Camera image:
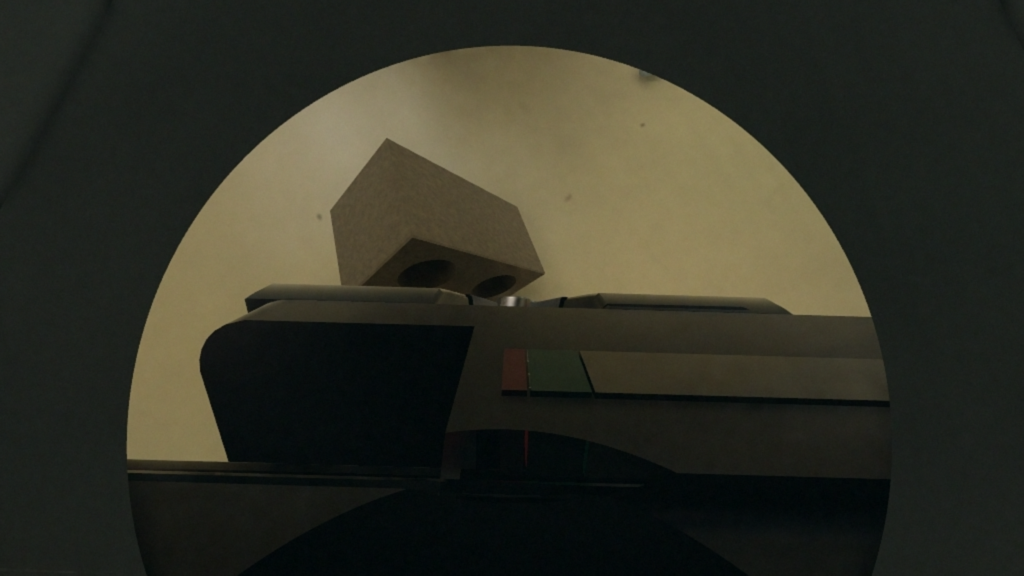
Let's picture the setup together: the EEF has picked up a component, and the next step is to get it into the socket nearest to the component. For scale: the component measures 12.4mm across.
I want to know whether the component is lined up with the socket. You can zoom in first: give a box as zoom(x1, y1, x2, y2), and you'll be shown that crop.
zoom(450, 220, 580, 350)
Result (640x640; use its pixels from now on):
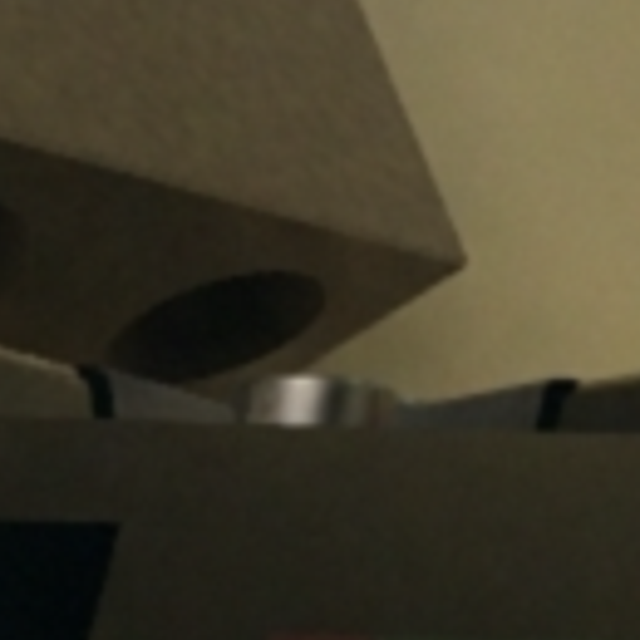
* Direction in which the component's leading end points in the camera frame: [0.02, -0.99, 0.16]
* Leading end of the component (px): (313,386)
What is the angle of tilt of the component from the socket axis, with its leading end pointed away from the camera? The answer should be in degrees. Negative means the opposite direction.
-12
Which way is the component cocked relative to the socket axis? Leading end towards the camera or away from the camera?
Towards
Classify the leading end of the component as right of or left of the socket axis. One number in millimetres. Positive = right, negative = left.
5.3
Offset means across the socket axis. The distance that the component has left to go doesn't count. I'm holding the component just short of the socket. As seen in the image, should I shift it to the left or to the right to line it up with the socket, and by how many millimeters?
To the left, 5.3 mm
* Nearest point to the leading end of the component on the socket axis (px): (246,417)
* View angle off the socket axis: 67°
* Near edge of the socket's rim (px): (197,286)
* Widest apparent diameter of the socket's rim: 235 px
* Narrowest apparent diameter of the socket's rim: 90 px
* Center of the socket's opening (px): (216,331)
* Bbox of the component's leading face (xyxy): [225, 373, 400, 396]
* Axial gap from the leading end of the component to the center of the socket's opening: 7.1 mm
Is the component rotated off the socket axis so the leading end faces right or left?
Right
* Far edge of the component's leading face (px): (321,396)
